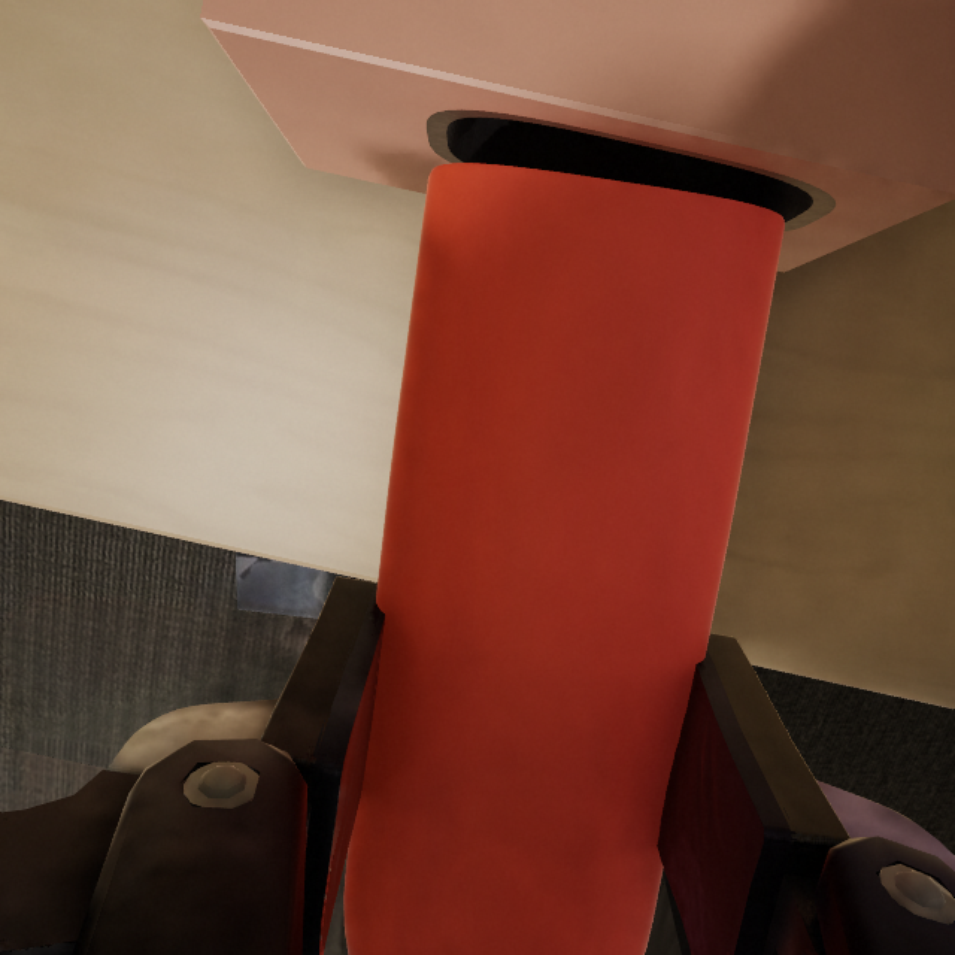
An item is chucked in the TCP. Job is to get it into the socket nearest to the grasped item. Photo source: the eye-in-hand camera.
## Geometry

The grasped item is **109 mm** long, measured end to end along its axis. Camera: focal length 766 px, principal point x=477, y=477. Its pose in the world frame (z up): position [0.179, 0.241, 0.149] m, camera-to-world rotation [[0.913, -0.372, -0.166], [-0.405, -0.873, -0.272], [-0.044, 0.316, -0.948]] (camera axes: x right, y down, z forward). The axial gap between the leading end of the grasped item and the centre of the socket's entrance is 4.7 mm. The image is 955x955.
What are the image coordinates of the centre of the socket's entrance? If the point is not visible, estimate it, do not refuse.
x=623, y=177
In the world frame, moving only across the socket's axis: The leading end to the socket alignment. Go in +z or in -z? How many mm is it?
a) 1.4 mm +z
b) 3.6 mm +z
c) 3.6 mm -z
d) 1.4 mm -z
c
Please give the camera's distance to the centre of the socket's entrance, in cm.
10.1 cm
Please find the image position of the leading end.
x=602, y=204
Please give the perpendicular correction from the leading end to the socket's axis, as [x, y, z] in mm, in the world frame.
[1.2, -1.9, -3.6]
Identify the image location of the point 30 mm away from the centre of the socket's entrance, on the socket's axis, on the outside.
x=569, y=421
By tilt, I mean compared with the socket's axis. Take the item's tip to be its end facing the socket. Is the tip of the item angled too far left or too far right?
Too far left
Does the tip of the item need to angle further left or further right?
Further right
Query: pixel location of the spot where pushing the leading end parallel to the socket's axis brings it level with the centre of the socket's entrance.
x=611, y=164
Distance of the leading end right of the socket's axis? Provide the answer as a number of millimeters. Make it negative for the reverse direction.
-1.7
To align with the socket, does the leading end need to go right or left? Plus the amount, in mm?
right, 1.7 mm
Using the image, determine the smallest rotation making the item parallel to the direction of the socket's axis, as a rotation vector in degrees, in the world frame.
[-1, -1, -4]
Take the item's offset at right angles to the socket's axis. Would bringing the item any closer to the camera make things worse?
Yes
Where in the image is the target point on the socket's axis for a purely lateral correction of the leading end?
x=614, y=216
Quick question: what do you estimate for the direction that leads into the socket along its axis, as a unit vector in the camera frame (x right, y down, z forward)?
[0.21, -0.97, -0.09]
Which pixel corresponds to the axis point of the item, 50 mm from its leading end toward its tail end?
x=538, y=621
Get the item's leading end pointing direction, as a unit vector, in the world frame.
[0.51, 0.83, -0.23]
